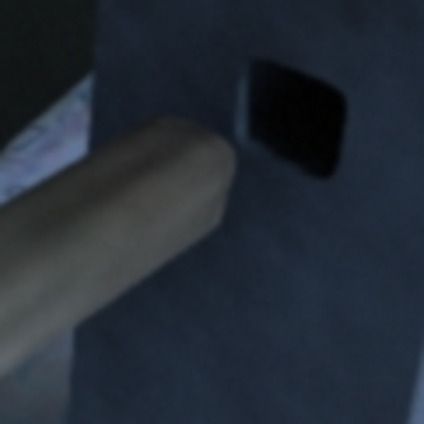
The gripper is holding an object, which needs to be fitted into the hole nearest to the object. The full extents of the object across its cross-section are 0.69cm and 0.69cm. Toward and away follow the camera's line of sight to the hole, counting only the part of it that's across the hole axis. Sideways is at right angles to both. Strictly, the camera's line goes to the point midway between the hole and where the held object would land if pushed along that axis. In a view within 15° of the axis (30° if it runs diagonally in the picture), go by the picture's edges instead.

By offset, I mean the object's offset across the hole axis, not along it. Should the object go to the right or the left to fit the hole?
It should go to the right.
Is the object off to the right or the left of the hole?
It's off to the left.
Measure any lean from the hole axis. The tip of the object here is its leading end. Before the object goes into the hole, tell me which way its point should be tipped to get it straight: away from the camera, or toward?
Toward
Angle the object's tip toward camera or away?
toward
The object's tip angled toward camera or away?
away
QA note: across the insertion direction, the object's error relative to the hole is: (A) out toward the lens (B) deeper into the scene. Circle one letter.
B
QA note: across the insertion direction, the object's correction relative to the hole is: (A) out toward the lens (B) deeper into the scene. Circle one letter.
A
